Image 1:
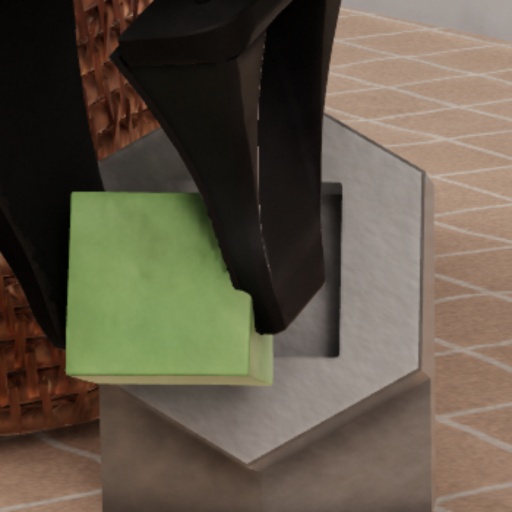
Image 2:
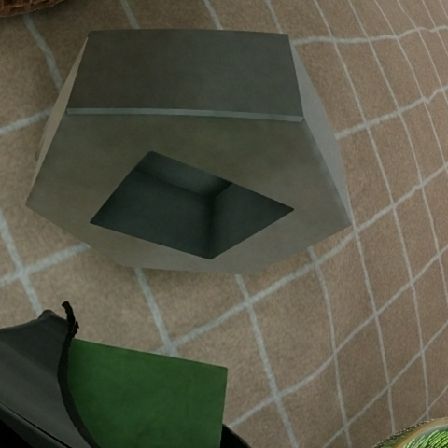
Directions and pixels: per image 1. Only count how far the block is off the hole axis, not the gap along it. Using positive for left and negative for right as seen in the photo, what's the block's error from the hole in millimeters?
+8.4 mm
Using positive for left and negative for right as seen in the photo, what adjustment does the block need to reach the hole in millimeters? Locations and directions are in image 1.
-8.4 mm
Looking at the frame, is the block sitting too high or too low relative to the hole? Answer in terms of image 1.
Too low
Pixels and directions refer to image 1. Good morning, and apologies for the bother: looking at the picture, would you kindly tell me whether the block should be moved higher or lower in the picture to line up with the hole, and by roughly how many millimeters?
Higher, by 9.0 mm
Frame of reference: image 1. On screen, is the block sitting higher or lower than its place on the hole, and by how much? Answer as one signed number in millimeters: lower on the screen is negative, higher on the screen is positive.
-9.0 mm
